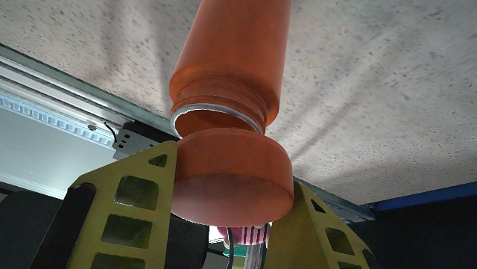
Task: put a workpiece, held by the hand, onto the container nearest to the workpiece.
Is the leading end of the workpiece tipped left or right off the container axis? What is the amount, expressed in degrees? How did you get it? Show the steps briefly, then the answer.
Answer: Leading end at (229, 164)
10 mm back along its center line: (228, 185)
If it were straight, that would be at (224, 186)
The difference has a component of 3.3 px right
At about 2.5 px/mm, that's 3.3 / 2.5 = 1.3 mm
Its rear end leans asin(1.3 / 10) = 7° that way, so its leading end points left
So: Left, 7 deg
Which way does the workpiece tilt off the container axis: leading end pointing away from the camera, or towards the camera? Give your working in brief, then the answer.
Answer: If it were straight, the workpiece would be seen about 66° from end-on
It's seen about 59° from end-on
Its rear end leans 66 - 59 = 7° towards the camera, so its leading end points away from the camera
So: Away
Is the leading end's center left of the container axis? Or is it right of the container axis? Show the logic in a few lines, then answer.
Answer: Leading end at (229, 164), container at (215, 134)
Gap along the axis ≈ 12.2 mm
Pushed straight on, it lands at (234, 139)
Its miss has a component of 19.8 px right
Scale that way ≈ 2.28 px/mm
Offset = 19.8 / 2.28 = 8.7 mm
So: Right
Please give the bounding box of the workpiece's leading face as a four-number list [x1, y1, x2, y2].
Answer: [169, 127, 289, 190]
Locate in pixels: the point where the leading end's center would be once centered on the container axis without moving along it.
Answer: (209, 159)
